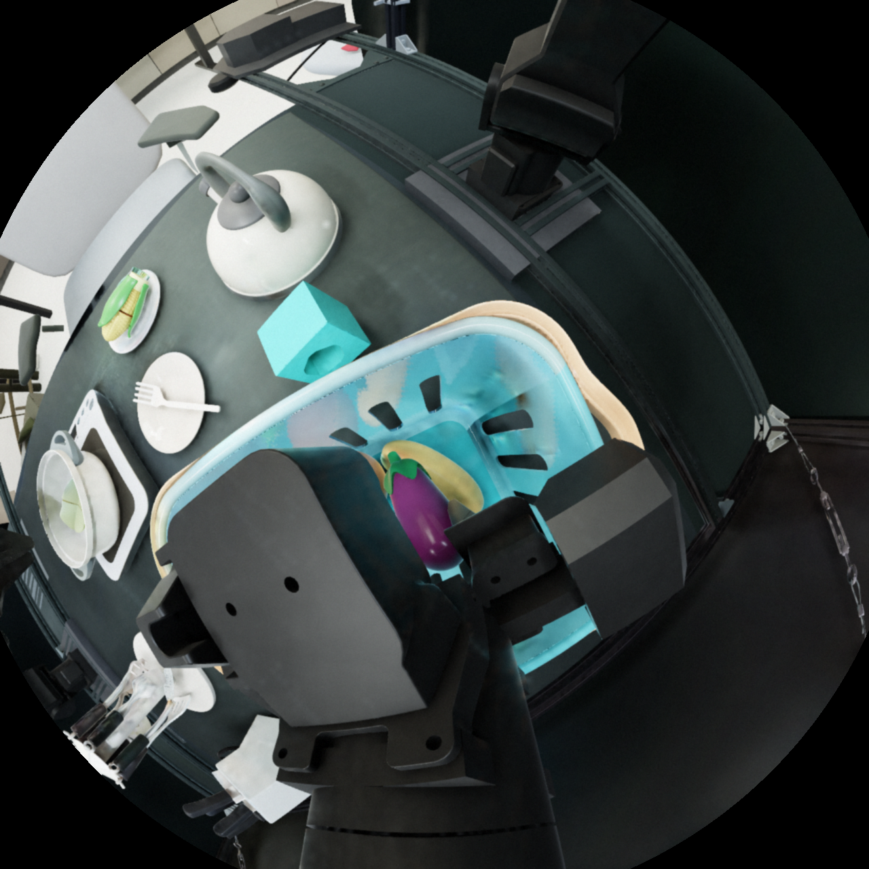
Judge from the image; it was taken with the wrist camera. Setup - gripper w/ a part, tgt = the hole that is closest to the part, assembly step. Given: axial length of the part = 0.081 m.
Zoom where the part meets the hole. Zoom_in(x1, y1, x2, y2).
zoom_in(170, 300, 560, 690)
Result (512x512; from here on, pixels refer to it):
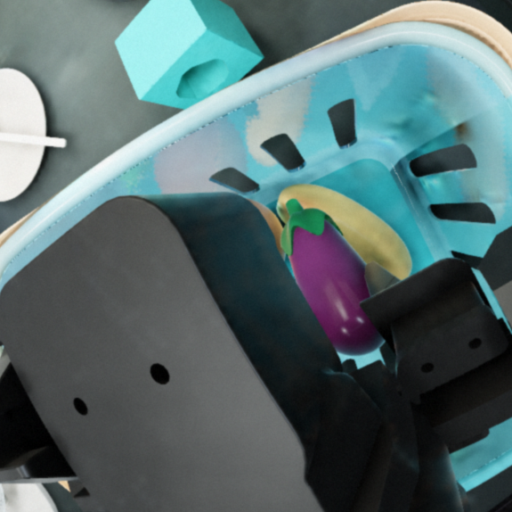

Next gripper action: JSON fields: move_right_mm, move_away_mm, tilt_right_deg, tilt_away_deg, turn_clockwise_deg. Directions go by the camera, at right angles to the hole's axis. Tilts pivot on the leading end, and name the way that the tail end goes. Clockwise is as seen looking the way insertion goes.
{"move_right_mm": -7.1, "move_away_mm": -16.3, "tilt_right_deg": 4, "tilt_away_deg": 17, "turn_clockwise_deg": 0}
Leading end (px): (290, 201)
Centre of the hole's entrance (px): (202, 80)
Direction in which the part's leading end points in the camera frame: [-0.47, -0.74, 0.48]
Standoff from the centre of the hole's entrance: 73 mm
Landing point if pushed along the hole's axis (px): (222, 87)
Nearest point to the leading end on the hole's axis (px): (273, 202)
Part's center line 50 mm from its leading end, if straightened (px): (346, 289)
